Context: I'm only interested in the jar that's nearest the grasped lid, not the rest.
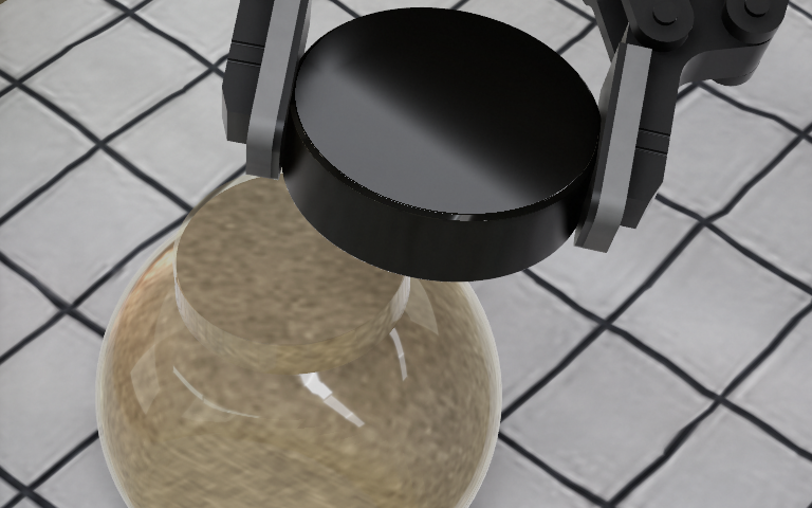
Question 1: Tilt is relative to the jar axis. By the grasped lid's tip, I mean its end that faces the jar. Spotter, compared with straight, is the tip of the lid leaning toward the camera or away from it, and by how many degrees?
Toward the camera, 3°
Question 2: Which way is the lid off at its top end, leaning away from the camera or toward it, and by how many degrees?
Away from the camera, 3°
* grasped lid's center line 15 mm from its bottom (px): (445, 116)
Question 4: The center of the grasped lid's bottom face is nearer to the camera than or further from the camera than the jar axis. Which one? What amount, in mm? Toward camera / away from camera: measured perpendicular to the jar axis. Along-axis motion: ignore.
nearer, 9 mm
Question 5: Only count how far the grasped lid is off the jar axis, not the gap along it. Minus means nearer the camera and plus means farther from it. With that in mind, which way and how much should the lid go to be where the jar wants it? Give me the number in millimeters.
+9 mm
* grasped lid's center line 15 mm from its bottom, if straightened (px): (435, 118)
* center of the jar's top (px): (291, 252)
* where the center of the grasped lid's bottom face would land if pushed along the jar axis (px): (432, 278)
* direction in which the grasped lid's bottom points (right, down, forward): [-0.14, 0.69, 0.71]
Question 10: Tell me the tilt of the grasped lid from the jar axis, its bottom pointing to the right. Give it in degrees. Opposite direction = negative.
-8
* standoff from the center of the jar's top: 34 mm
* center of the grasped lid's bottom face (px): (434, 170)
